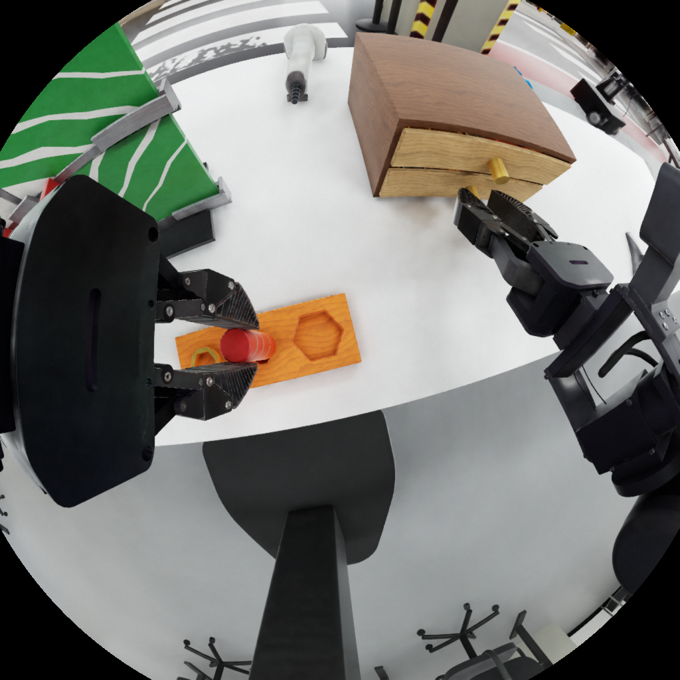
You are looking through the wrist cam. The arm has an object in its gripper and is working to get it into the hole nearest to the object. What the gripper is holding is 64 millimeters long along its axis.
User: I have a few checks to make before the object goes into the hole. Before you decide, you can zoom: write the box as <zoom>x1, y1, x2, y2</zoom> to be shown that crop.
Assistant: <zoom>190, 290, 290, 390</zoom>
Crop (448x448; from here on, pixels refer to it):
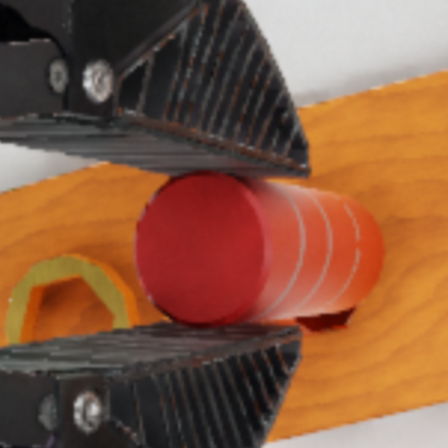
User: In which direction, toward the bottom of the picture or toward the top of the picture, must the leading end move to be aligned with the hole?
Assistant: Down
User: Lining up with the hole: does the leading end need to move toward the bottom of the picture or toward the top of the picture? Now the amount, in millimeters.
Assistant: Down, 3.5 mm
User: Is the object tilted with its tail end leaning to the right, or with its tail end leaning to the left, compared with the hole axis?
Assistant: Left
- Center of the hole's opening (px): (306, 269)
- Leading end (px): (329, 252)
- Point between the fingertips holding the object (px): (236, 250)
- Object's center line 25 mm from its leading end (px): (286, 251)
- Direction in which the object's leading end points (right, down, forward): [0.04, 0.03, 1.00]
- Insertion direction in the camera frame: [-0.06, 0.03, 1.00]
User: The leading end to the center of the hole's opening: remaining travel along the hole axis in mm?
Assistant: Hard to tell when looking along the axis: probably 0 to 6 mm. A side view would help.
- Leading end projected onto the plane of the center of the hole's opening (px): (332, 252)
